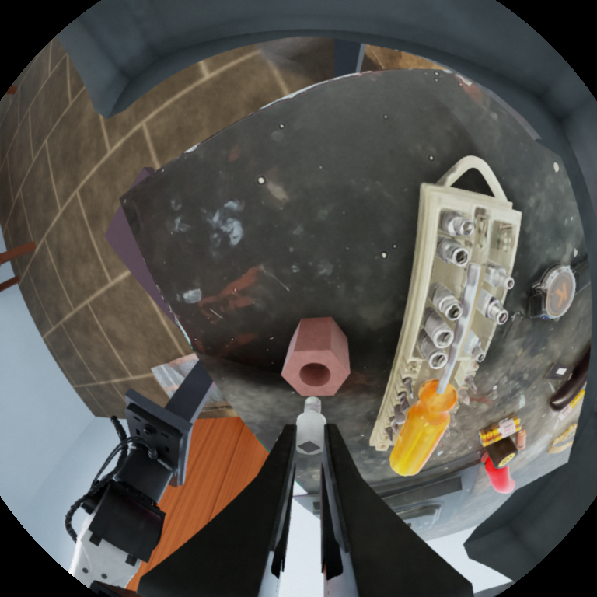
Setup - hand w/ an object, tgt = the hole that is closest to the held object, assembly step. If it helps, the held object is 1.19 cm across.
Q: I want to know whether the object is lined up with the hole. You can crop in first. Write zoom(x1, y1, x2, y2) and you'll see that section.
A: zoom(270, 330, 420, 480)
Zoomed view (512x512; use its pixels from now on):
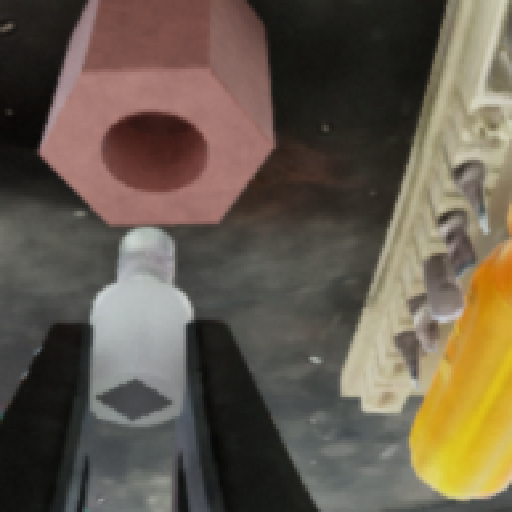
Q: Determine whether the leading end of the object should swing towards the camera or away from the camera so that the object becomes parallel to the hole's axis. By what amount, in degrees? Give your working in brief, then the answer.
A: Leading end at [148, 244]
20 mm back along its center line: [137, 366]
If it were straight, that would be at [133, 367]
The difference has a component of 1.0 px towards the camera
At about 4.8 px/mm, that's 1.0 / 4.8 = 0.2 mm
Its rear end leans asin(0.2 / 20) = 1° that way, so its leading end points away from the camera
So: Towards, 1 degree
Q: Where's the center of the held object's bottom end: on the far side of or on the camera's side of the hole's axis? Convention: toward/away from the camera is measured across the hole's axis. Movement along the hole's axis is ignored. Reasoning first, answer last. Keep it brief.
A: Leading end at [148, 244], hole at [154, 153]
Gap along the axis ≈ 25.4 mm
Pushed straight in, it lands at [160, 125]
Its miss has a component of 29.1 px towards the camera
Scale that way ≈ 4.87 px/mm
Offset = 29.1 / 4.87 = 6.0 mm
So: Camera's side
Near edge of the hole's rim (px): [159, 111]
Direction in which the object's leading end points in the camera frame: [0.10, -0.38, 0.92]
